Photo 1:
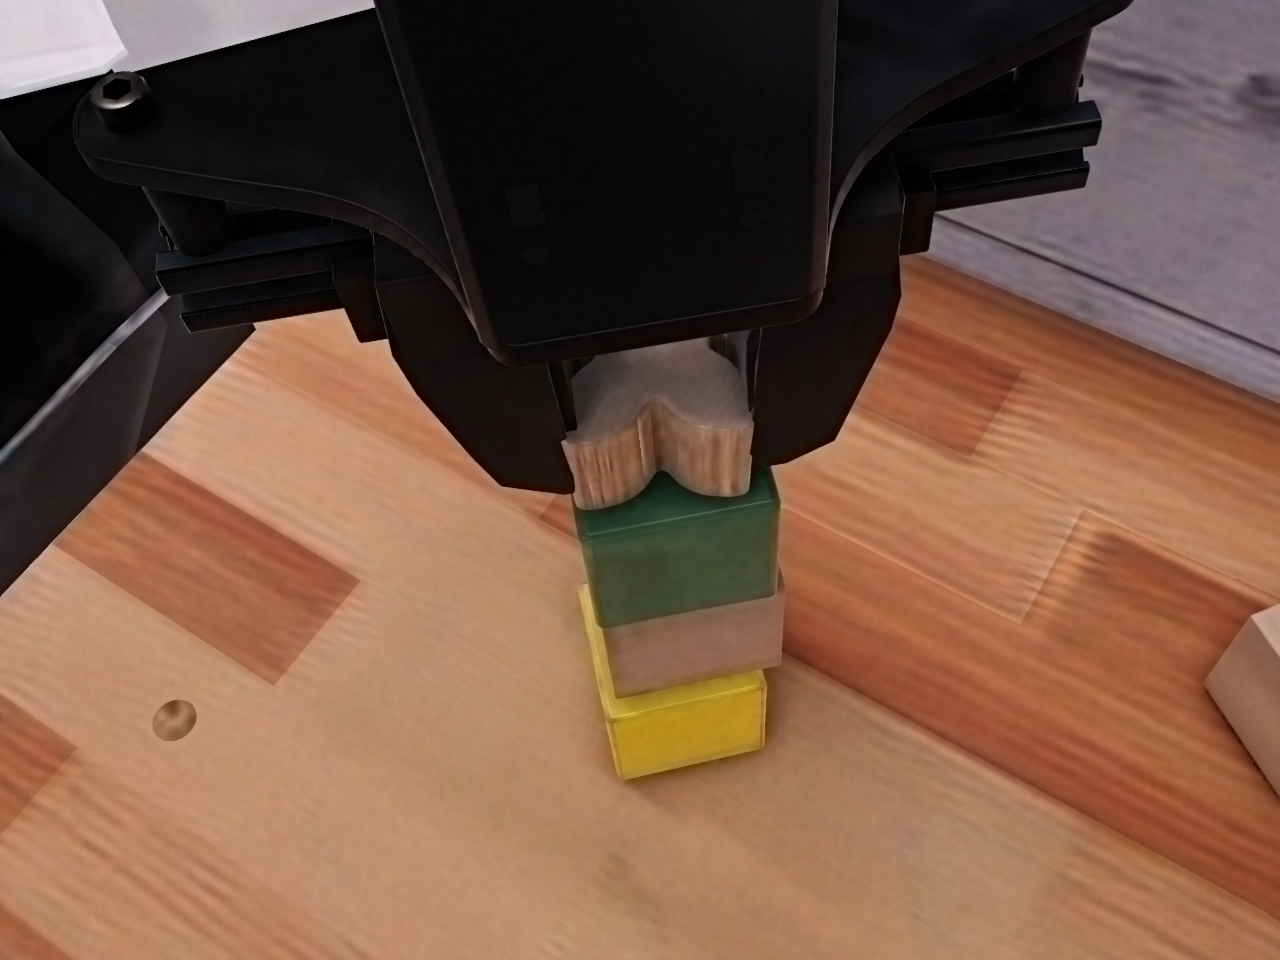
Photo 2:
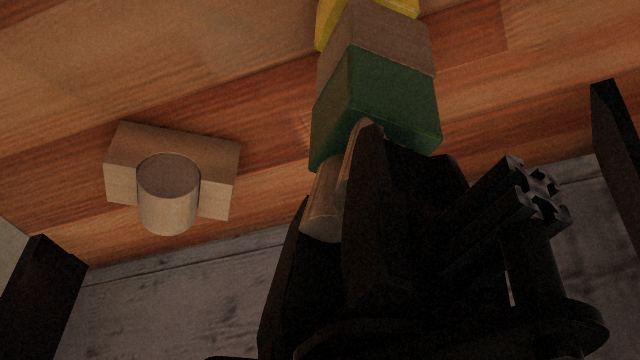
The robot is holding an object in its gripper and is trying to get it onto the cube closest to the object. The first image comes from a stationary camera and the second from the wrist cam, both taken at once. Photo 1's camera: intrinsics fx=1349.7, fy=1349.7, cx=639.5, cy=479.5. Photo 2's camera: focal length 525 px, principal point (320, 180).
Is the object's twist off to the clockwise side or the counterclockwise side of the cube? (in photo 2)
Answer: clockwise
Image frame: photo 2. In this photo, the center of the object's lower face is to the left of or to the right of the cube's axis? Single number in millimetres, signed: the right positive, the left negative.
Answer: 0.2
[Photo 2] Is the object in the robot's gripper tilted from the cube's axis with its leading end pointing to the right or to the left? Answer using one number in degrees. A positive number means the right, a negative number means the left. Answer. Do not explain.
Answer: 9.3
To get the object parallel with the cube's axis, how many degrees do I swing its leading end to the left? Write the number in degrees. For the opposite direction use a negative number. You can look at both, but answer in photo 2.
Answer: 9.3
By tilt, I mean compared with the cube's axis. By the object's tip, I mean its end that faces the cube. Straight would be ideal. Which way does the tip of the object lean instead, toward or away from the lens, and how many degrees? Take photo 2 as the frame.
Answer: Away from the lens, 6.7°
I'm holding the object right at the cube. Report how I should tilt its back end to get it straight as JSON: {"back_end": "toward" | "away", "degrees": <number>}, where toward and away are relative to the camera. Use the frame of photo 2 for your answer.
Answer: {"back_end": "away", "degrees": 6.7}
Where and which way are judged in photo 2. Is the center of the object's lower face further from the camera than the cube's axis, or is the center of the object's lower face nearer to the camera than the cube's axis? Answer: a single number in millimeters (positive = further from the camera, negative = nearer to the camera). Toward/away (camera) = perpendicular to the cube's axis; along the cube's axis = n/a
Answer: -0.4
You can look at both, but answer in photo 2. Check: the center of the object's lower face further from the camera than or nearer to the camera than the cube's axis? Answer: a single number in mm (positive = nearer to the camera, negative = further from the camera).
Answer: 0.4
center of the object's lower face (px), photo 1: (657, 424)
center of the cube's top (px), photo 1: (661, 437)
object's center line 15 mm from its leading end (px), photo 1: (653, 379)
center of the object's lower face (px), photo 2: (374, 165)
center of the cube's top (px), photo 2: (373, 157)
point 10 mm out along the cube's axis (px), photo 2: (374, 183)
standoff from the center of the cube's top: 3.6 mm
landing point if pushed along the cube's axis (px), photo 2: (374, 156)
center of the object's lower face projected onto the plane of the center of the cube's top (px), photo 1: (658, 438)
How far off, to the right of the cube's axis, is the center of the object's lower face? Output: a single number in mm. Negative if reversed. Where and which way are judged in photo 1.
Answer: -0.5
